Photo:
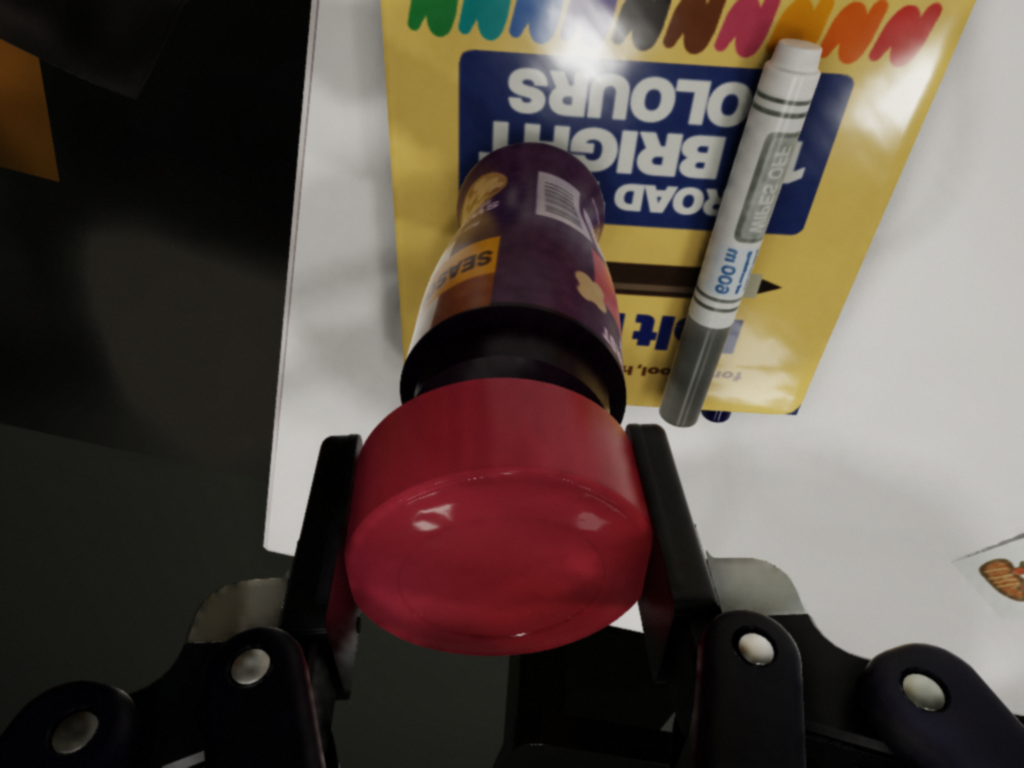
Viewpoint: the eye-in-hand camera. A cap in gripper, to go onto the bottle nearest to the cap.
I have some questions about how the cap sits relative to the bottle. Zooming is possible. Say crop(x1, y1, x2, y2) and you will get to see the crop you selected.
crop(240, 190, 780, 730)
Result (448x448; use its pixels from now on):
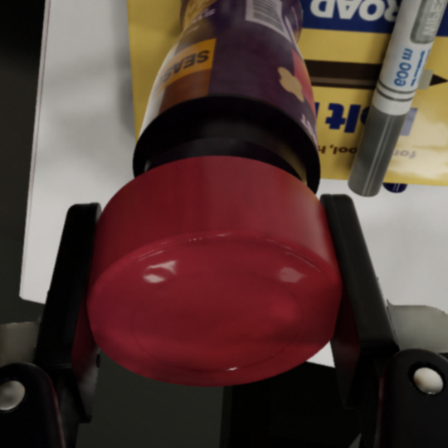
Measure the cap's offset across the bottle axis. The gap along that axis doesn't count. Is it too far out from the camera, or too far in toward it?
Too far in toward the camera, 7 mm.
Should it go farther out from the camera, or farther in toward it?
Farther out from the camera, 7 mm.
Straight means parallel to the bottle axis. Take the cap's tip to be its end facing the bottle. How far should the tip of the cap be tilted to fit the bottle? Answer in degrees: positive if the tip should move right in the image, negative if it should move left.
+7°
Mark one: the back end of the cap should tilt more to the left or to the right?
left
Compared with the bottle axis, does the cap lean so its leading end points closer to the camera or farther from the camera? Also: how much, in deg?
closer, 1°
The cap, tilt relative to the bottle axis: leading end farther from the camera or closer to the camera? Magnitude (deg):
closer, 1°
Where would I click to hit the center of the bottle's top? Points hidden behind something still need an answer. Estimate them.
(222, 205)
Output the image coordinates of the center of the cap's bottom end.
(213, 242)
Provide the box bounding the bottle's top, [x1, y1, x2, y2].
[139, 137, 307, 261]
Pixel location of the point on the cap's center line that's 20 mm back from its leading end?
(217, 322)
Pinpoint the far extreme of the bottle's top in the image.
(216, 261)
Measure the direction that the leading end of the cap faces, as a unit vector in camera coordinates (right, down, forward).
[-0.06, -0.65, 0.76]
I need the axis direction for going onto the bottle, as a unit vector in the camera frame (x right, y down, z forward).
[0.06, -0.63, 0.78]
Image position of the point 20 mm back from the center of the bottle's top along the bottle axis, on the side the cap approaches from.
(216, 267)
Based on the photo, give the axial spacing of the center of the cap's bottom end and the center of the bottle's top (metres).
0.019 m
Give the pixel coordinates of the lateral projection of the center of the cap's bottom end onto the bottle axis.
(217, 265)
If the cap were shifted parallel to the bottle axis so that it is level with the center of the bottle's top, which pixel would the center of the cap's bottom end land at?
(219, 183)
